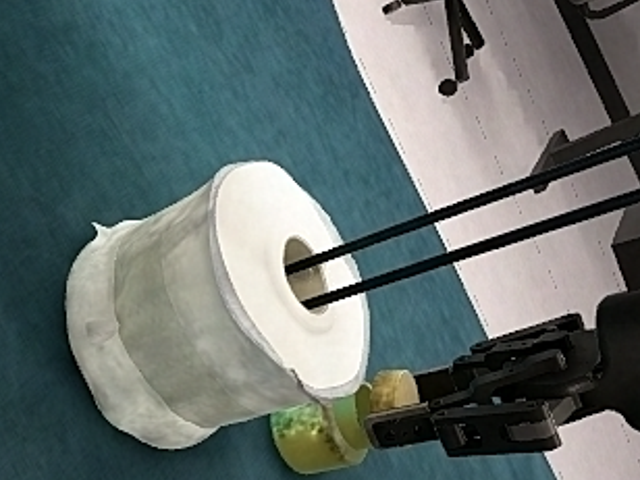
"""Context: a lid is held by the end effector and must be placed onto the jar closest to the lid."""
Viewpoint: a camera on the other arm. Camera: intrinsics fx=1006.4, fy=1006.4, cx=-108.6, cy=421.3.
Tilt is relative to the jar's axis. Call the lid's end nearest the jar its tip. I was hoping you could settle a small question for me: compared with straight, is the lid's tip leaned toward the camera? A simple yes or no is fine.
Yes

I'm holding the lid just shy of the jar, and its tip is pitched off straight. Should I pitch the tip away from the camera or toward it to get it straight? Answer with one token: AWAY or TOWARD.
AWAY

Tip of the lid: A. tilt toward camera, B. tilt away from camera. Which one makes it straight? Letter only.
B

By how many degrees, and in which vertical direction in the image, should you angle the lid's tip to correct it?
14° down

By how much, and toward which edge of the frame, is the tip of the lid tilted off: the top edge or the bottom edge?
14° toward the top edge
